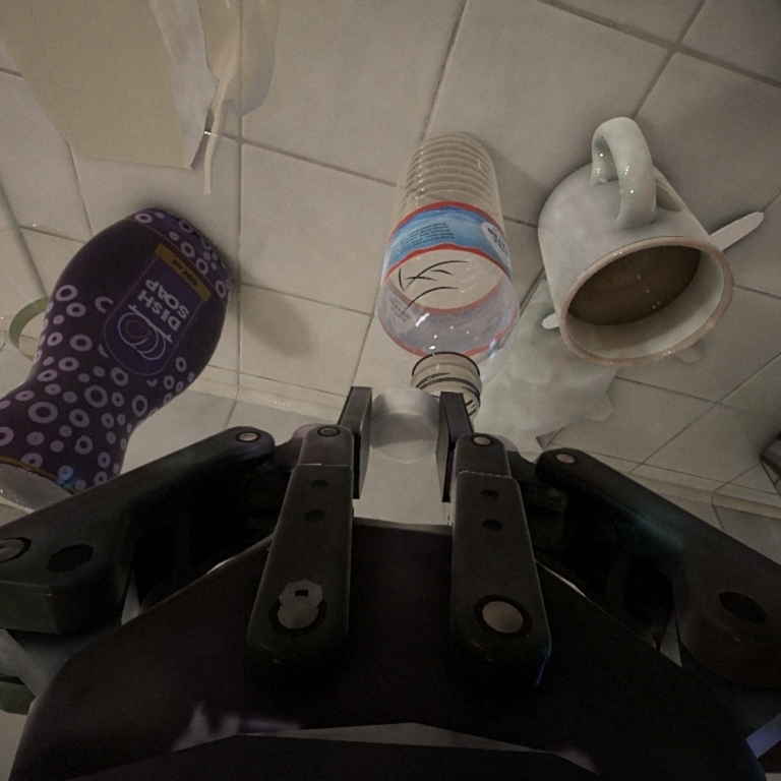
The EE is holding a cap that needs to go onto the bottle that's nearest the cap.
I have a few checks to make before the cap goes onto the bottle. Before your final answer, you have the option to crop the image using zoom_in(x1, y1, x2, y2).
zoom_in(230, 290, 510, 570)
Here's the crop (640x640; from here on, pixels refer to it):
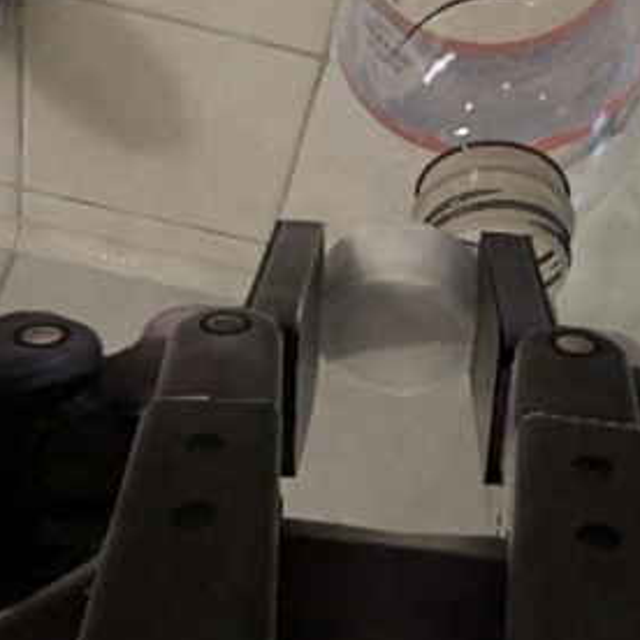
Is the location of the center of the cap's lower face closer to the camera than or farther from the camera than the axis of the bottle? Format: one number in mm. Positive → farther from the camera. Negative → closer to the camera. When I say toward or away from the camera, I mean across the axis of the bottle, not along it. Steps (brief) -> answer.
Leading end at [402, 282], bottle at [491, 274]
Gap along the axis ≈ 4.9 mm
Pushed straight on, it lands at [404, 258]
Its miss has a component of 11.8 px closer to the camera
Scale that way ≈ 4.02 px/mm
Offset = 11.8 / 4.02 = 2.9 mm
=> -2.9
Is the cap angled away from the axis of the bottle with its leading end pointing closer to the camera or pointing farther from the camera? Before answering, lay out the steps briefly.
If it were straight, the cap would be seen about 51° from end-on
It's seen about 43° from end-on
Its tail end leans 51 - 43 = 8° closer to the camera, so its leading end points farther from the camera
=> farther
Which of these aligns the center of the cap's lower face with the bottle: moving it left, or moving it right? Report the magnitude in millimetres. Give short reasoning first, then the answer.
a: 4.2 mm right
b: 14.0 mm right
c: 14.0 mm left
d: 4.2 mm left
Leading end at [402, 282], bottle at [491, 274]
Gap along the axis ≈ 4.9 mm
Pushed straight on, it lands at [404, 258]
Its miss has a component of 88.1 px left
Scale that way ≈ 6.28 px/mm
Offset = 88.1 / 6.28 = 14.0 mm
=> b
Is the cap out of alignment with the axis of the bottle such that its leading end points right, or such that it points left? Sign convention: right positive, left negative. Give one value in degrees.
0
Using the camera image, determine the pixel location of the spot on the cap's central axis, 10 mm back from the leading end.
[399, 328]
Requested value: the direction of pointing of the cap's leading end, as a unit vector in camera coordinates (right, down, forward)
[0.08, -0.65, 0.76]
